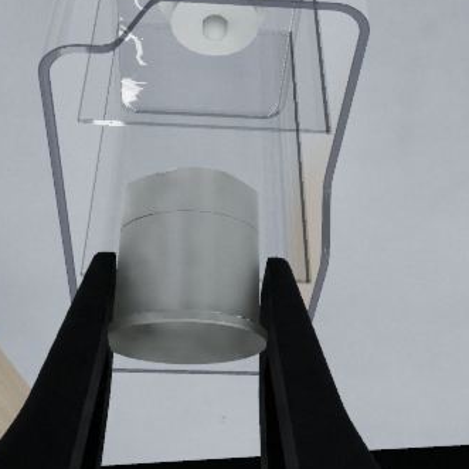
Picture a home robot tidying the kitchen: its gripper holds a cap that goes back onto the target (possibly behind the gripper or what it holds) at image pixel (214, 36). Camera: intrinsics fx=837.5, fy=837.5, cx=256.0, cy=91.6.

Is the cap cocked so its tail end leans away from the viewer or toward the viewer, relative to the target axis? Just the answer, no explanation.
Away
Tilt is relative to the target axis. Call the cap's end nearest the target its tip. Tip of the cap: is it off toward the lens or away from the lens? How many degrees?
Toward the lens, 12°
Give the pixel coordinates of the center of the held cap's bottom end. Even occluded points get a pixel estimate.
[191, 196]
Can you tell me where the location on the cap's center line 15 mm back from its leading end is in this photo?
[188, 278]
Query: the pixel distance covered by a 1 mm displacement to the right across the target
4.7
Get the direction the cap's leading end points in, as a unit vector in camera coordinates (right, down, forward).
[0.00, -0.85, 0.52]
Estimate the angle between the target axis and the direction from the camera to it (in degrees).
43
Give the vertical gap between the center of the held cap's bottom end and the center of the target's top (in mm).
42.3
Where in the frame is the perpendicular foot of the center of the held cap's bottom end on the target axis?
[209, 197]
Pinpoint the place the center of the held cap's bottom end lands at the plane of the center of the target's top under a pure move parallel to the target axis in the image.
[199, 35]
